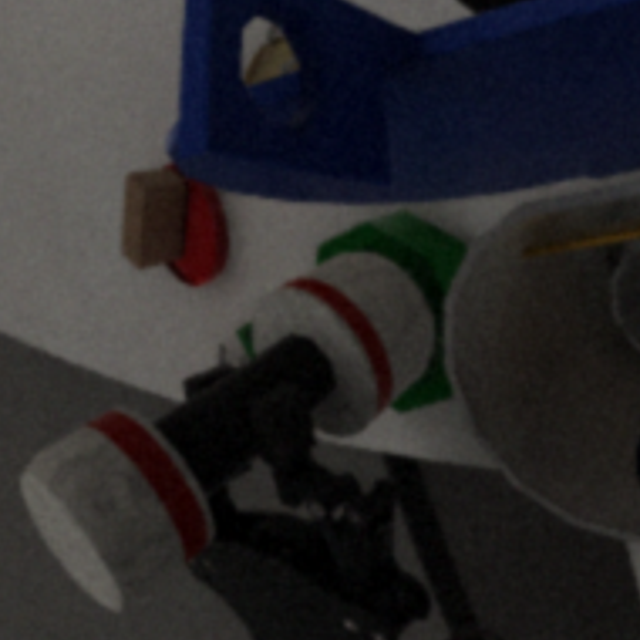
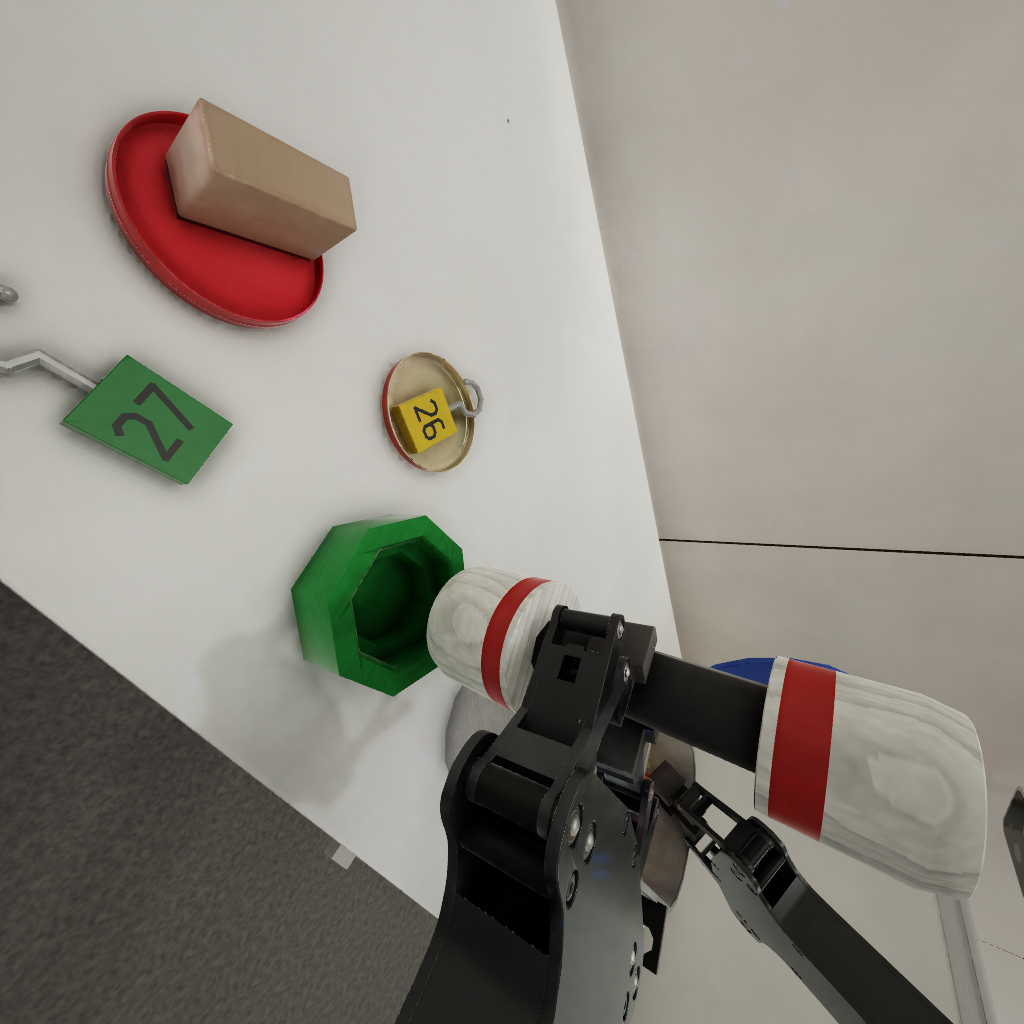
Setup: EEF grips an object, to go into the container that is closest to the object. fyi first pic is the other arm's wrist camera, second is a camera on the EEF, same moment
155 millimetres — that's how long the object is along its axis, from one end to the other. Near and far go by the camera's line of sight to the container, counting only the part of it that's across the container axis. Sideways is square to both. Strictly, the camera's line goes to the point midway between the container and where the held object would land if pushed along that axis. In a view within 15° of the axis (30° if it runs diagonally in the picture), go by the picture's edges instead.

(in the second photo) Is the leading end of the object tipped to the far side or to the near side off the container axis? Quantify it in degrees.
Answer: Far side, 2°
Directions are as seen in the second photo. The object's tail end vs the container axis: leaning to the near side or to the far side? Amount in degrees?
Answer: Near side, 2°
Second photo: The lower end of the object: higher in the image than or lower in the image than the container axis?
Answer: Lower
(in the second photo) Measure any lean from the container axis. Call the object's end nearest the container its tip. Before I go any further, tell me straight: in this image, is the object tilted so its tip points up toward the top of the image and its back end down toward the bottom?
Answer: Yes
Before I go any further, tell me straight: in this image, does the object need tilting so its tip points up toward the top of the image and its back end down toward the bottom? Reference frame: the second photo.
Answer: No
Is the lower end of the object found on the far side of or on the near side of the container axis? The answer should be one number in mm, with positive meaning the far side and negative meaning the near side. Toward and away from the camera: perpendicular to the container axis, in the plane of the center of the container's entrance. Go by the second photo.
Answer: 20
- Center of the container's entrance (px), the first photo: (380, 321)
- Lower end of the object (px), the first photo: (381, 314)
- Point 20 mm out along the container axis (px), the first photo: (351, 335)
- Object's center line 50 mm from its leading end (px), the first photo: (301, 371)
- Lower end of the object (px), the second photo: (467, 618)
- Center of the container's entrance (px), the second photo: (410, 602)
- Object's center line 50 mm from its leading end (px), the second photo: (557, 651)
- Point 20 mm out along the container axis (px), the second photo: (441, 608)
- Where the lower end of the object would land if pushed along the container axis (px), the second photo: (439, 612)
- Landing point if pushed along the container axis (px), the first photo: (408, 300)
